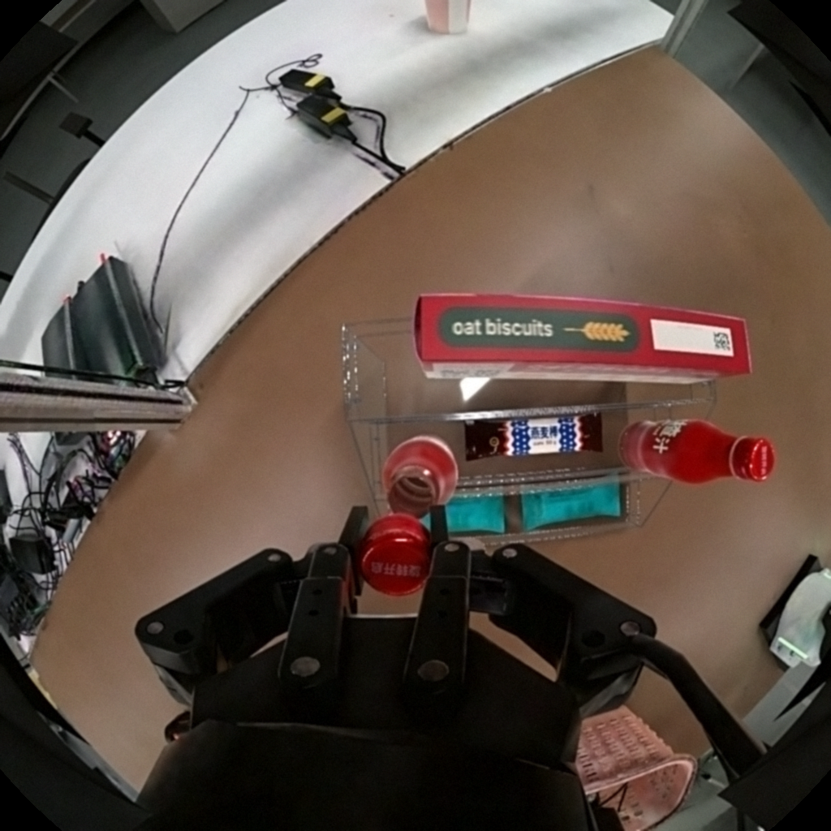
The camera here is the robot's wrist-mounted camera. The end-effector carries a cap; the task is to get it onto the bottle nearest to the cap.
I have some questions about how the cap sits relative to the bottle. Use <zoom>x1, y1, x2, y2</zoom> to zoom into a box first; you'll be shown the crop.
<zoom>270, 450, 440, 620</zoom>
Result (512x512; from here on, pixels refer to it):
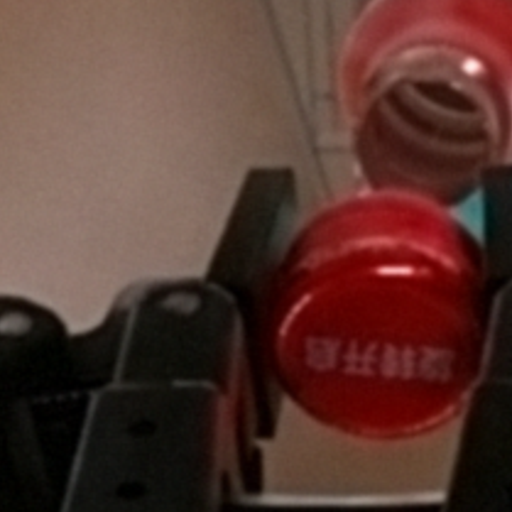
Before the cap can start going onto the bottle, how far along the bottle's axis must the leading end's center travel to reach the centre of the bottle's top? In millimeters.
Can't tell exactly from nearly end-on: roughly 20 to 40 mm. A look from the side would help.
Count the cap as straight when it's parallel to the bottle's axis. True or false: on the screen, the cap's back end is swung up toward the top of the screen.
False
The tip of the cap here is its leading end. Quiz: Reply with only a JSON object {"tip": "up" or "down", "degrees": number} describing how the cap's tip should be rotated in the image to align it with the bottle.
{"tip": "down", "degrees": 11}
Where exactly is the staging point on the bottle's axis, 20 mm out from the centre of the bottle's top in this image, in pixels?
(410, 172)
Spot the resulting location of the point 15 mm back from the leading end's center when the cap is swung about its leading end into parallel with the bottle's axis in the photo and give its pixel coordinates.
(371, 320)
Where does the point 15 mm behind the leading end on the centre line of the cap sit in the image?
(381, 341)
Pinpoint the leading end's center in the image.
(386, 282)
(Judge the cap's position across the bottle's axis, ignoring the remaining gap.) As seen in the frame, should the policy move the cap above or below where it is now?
Above
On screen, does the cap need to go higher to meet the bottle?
Yes
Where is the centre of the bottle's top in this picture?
(422, 145)
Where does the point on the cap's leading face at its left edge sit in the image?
(282, 282)
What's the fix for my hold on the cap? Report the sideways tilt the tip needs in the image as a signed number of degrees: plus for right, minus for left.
5°
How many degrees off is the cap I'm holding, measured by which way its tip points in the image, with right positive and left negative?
-5°
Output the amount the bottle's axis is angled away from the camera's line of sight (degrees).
13°
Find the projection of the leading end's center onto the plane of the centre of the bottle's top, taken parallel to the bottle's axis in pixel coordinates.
(413, 213)
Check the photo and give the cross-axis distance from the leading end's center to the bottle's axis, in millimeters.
11.7 mm
